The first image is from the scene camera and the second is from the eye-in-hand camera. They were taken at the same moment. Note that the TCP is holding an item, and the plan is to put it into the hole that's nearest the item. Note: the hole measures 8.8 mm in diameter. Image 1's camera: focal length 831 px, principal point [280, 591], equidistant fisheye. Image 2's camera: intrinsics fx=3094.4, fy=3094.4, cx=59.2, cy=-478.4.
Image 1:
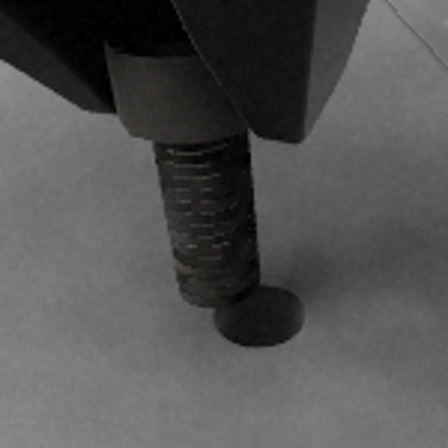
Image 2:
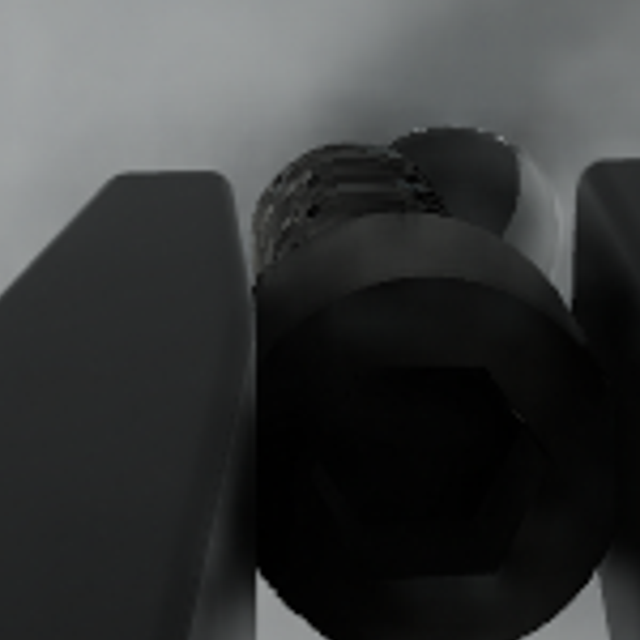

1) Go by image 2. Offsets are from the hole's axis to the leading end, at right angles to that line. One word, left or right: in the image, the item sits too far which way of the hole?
left
